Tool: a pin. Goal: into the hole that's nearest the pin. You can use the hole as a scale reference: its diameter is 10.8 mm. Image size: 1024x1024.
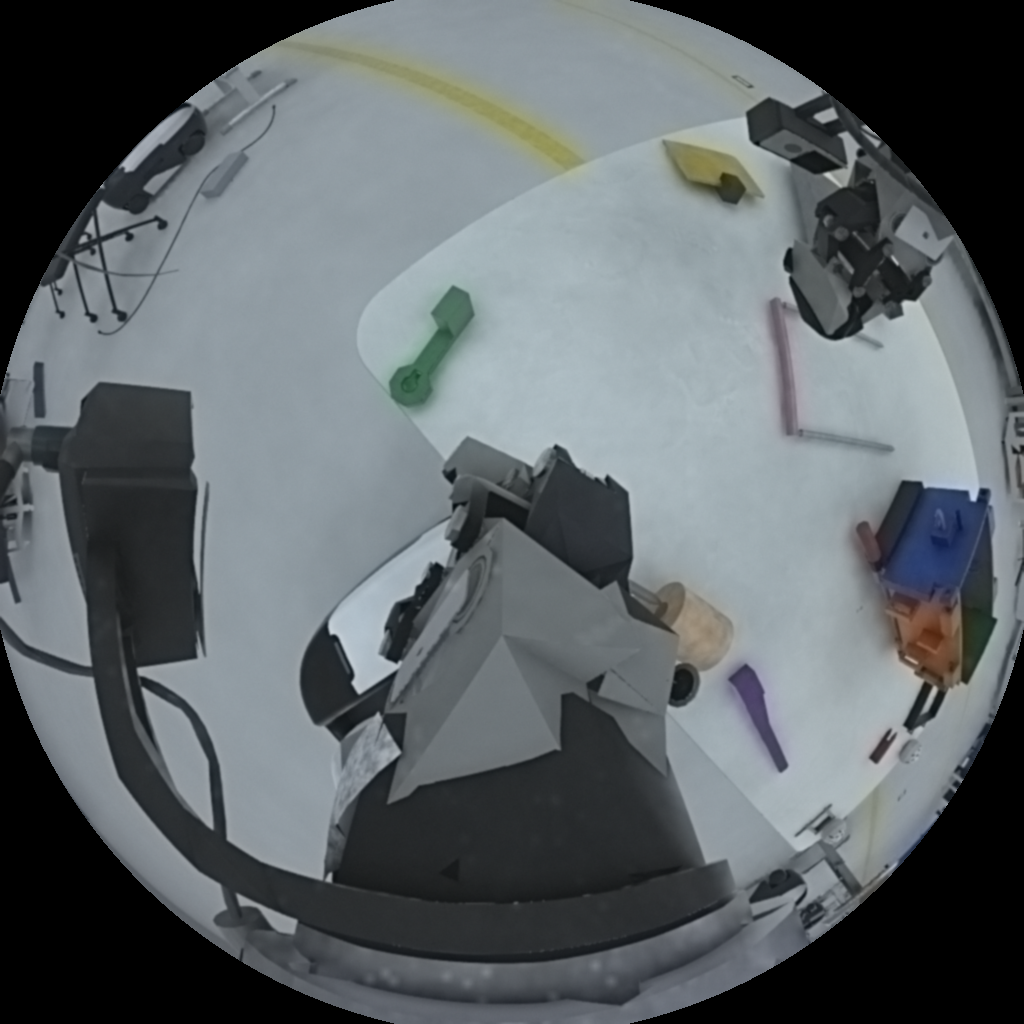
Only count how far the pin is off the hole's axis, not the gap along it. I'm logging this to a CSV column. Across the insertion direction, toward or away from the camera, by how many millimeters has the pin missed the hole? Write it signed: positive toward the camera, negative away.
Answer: 2
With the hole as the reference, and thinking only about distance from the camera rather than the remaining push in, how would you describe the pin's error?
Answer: Closer to the camera than the target
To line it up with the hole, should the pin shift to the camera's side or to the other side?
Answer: the other side
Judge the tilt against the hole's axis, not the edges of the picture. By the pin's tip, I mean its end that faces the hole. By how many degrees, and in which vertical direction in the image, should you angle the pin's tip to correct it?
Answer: 3° down
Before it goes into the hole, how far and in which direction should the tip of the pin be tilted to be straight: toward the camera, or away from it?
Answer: 7° toward the camera
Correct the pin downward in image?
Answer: Yes
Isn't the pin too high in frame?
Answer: Yes
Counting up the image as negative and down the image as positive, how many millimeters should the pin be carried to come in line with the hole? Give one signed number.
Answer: +3 mm
